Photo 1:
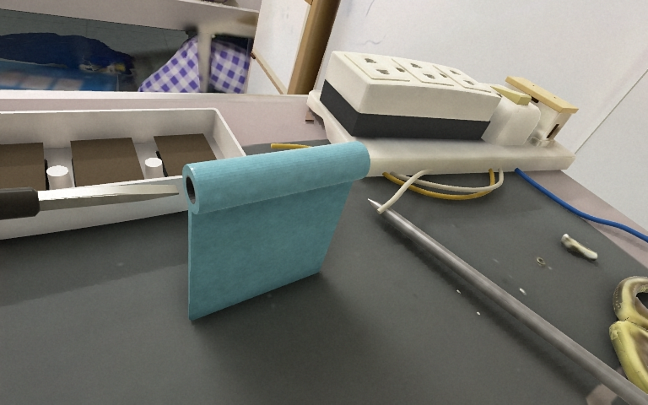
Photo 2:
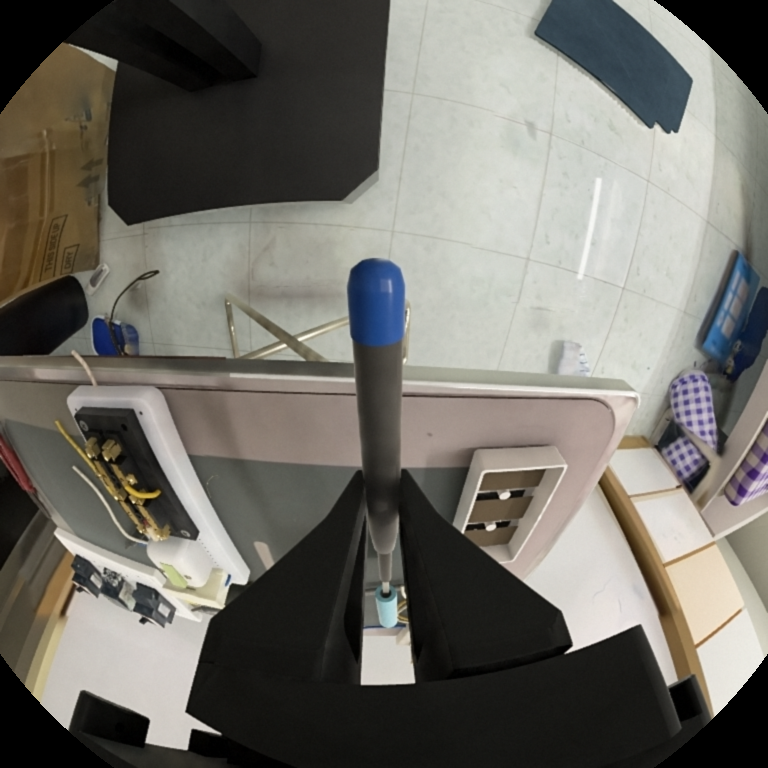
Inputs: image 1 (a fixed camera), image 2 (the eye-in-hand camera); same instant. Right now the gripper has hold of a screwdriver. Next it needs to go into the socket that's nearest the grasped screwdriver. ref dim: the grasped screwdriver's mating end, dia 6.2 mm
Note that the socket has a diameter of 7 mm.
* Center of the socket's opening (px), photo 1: (190, 189)
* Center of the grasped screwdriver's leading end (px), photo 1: (177, 189)
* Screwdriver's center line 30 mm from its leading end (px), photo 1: (26, 202)
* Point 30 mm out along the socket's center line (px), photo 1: (49, 214)
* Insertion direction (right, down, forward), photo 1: [0.80, -0.20, 0.56]
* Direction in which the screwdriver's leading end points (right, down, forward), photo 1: [0.78, -0.11, 0.61]
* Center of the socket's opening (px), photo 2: (385, 593)
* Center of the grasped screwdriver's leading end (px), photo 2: (386, 592)
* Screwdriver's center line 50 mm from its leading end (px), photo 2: (385, 564)
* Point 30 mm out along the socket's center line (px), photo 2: (383, 573)
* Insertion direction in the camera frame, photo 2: [0.04, 0.86, 0.50]
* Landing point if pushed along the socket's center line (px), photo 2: (386, 594)
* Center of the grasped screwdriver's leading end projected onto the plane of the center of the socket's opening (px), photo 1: (190, 187)

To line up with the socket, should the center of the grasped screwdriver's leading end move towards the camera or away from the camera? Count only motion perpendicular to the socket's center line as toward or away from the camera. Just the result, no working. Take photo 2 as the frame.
Away

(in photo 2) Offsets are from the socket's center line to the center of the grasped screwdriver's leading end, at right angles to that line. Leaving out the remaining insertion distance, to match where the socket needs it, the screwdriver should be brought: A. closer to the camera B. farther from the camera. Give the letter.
B

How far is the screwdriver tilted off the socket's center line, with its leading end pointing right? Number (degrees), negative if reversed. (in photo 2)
-1

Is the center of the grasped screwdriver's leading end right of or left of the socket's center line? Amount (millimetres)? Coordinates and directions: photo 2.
Right, 0.2 mm

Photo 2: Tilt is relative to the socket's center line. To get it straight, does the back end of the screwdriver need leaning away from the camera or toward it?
Away from the camera

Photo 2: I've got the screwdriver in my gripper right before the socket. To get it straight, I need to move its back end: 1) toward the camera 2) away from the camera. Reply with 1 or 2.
2
